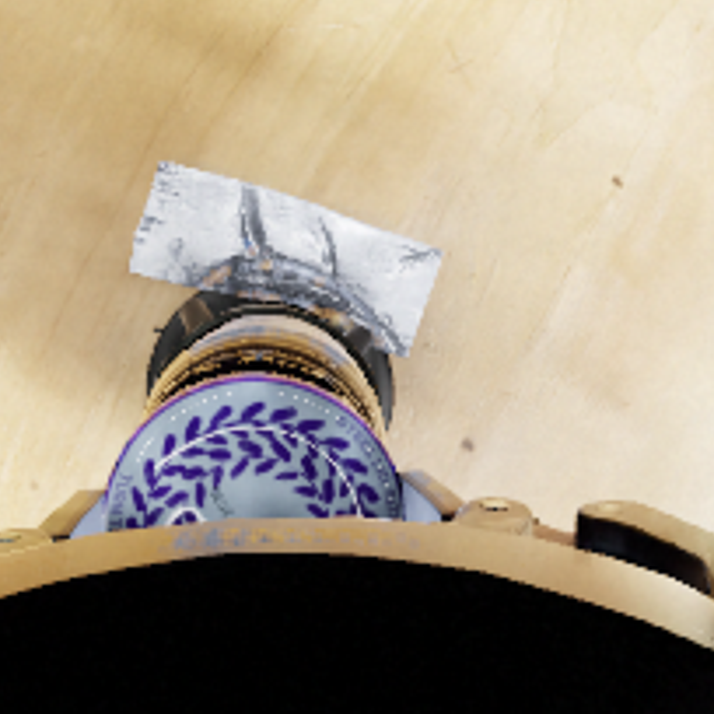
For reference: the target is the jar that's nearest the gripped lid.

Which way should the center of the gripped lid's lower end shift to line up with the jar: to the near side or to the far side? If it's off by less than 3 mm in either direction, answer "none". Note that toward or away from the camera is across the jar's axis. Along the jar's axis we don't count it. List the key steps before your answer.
Leading end at x=254, y=526, jar at x=254, y=485
Gap along the axis ≈ 15.4 mm
Pushed straight on, it lands at x=257, y=504
Its miss has a component of 18.0 px to the far side
Scale that way ≈ 4.01 px/mm
Offset = 18.0 / 4.01 = 4.5 mm
Answer: near side
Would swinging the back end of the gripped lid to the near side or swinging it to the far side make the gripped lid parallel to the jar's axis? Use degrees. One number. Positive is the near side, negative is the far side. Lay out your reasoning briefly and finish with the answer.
If it were straight, the gripped lid would be seen about 21° from end-on
It's seen about 11° from end-on
Its back end leans 21 - 11 = 10° to the near side, so its leading end points to the far side
Answer: -10
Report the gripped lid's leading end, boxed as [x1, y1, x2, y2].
[103, 373, 403, 668]
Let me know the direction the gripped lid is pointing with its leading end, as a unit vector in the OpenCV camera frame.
[-0.07, -0.16, 0.98]
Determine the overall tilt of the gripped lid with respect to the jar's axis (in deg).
10 degrees
